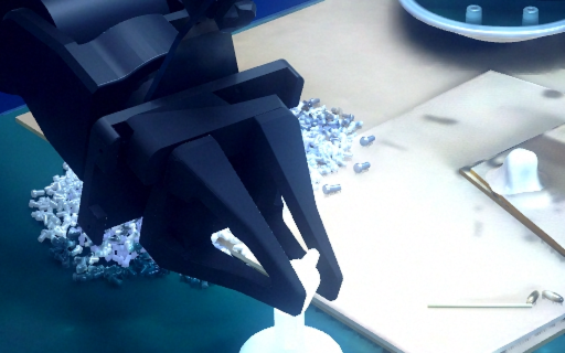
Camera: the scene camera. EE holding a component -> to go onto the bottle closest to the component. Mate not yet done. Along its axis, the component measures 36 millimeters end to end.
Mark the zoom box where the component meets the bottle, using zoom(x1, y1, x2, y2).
zoom(190, 173, 370, 353)
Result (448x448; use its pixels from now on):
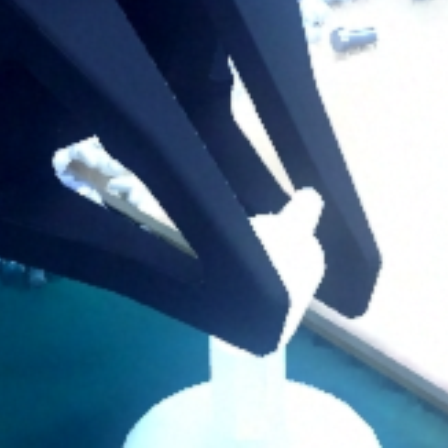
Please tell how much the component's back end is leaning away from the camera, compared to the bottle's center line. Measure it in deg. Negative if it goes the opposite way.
-25
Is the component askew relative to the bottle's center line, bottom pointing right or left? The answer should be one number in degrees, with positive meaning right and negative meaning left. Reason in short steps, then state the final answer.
Bottom at (246, 312)
30 mm back along its center line: (304, 218)
If it were straight, that would be at (243, 159)
The difference has a component of 59.2 px right
At about 6.1 px/mm, that's 59.2 / 6.1 = 9.7 mm
Its back end leans asin(9.7 / 30) = 19° that way, so its bottom points left
Answer: -19
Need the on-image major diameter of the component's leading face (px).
101 px
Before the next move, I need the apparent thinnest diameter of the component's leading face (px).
81 px
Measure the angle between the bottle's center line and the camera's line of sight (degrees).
57°
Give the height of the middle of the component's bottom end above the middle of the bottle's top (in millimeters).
4.5 mm
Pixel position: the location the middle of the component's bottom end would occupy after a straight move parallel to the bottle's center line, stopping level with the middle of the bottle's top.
(247, 334)
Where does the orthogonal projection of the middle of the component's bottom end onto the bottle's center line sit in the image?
(247, 312)
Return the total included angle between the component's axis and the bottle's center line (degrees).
31°
